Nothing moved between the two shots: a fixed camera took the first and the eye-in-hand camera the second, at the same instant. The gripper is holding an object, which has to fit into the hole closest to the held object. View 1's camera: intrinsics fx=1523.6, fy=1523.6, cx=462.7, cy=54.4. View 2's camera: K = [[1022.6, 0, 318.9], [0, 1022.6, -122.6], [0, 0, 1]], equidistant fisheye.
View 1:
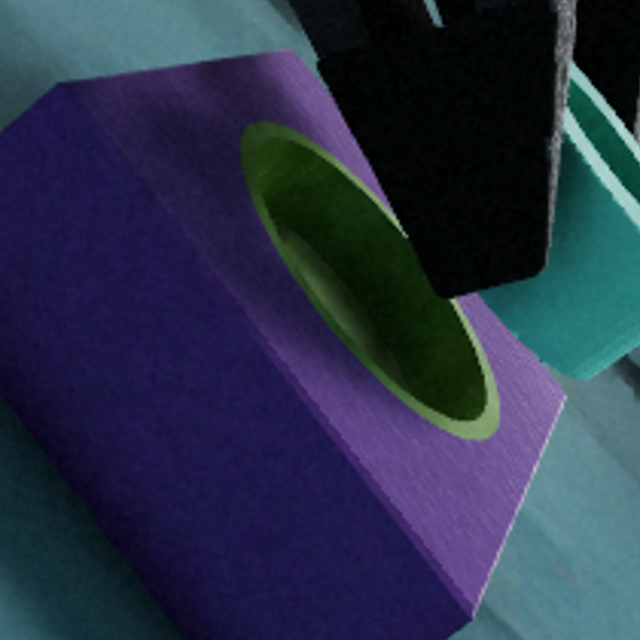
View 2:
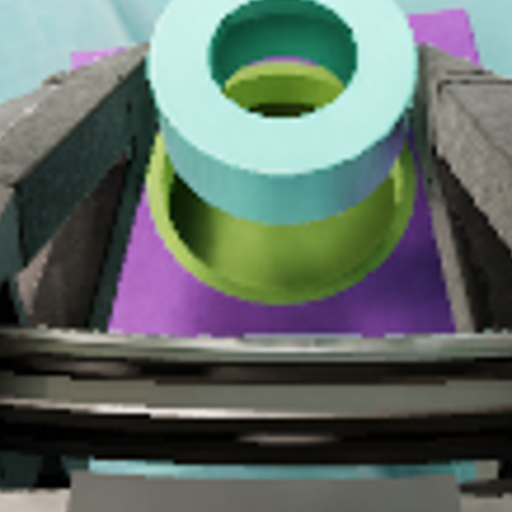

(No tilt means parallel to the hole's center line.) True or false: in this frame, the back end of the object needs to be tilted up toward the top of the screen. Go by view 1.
True
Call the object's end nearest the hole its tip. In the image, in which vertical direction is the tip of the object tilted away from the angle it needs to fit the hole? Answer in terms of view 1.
Up
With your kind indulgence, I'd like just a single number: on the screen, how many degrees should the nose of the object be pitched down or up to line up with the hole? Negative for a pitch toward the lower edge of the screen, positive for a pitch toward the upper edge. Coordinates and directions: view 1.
-2°
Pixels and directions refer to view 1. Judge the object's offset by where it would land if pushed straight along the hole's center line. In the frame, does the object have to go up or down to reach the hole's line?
It has to go up in the frame.
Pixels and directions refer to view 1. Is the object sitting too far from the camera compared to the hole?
No
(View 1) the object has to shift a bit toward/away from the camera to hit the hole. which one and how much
away, 1 mm
